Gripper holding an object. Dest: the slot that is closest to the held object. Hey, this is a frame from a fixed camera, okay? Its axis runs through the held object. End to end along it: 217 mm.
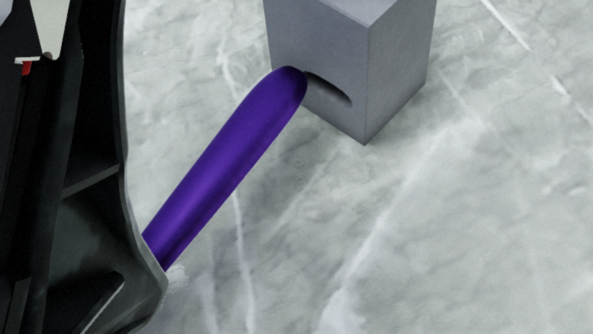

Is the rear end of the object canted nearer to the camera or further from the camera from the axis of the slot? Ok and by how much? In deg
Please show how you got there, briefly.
If it were straight, the object would be seen about 62° from end-on
It's seen about 58° from end-on
Its rear end leans 62 - 58 = 4° nearer to the camera, so its leading end points further from the camera
Answer: 4° nearer

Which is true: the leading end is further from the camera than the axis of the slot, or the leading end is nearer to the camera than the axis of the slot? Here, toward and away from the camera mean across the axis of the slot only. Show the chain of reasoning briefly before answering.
Leading end at x=296, y=70, slot at x=326, y=89
Gap along the axis ≈ 7.3 mm
Pushed straight in, it lands at x=310, y=57
Its miss has a component of 10.2 px nearer to the camera
Scale that way ≈ 1.44 px/mm
Offset = 10.2 / 1.44 = 7.1 mm
Answer: nearer

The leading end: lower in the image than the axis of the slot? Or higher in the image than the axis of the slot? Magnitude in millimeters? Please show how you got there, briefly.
Leading end at x=296, y=70, slot at x=326, y=89
Gap along the axis ≈ 7.3 mm
Pushed straight in, it lands at x=310, y=57
Its miss has a component of 34.6 px toward the top of the picture
Scale that way ≈ 2.95 px/mm
Offset = 34.6 / 2.95 = 11.7 mm
Answer: 11.7 mm higher

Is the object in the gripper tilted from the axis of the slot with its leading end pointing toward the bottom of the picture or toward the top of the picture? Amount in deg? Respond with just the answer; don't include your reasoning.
8° up

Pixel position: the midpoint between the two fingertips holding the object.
x=137, y=250

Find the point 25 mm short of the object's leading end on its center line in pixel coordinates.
x=254, y=123

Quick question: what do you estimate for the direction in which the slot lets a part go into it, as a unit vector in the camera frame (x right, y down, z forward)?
[0.66, -0.65, 0.38]

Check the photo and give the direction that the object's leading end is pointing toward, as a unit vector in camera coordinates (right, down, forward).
[0.53, -0.73, 0.43]

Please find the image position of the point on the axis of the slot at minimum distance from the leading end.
x=313, y=102

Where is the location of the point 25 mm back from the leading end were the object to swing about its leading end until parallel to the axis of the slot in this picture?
x=244, y=117
